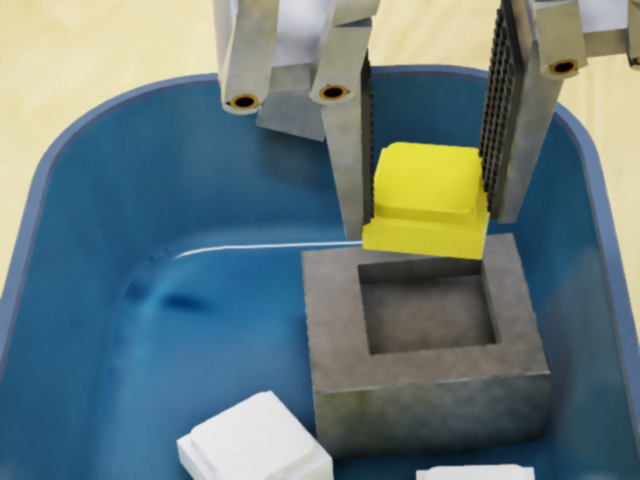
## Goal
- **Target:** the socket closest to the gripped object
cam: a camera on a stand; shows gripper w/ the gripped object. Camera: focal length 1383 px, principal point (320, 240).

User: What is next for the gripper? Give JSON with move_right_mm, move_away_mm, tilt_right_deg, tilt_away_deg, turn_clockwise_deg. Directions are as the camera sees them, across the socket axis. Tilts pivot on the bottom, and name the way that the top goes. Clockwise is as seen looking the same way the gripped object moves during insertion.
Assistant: {"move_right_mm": -1.0, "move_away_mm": -1.4, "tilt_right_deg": 1, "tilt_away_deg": 1, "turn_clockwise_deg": -16}

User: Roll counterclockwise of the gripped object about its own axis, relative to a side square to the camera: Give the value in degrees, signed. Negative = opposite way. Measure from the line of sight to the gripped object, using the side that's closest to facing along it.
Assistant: -9.6

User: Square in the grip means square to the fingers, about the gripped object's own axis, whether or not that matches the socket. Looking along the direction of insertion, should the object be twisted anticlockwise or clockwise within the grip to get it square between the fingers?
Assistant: anticlockwise

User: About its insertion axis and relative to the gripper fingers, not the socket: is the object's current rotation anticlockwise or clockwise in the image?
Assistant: clockwise

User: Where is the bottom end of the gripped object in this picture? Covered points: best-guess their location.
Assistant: (430, 215)

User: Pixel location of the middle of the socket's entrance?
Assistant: (427, 302)

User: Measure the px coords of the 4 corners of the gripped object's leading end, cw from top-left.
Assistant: (383, 174), (495, 183), (481, 260), (362, 249)

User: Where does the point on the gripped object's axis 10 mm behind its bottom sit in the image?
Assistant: (430, 187)

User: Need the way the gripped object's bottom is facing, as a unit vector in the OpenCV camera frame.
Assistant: [0.07, 0.74, 0.67]

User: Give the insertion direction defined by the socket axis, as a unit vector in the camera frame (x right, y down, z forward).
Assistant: [0.05, 0.75, 0.66]

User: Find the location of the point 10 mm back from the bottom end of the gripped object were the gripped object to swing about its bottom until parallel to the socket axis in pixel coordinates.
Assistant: (430, 186)

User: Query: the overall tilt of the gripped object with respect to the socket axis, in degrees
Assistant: 1.1°
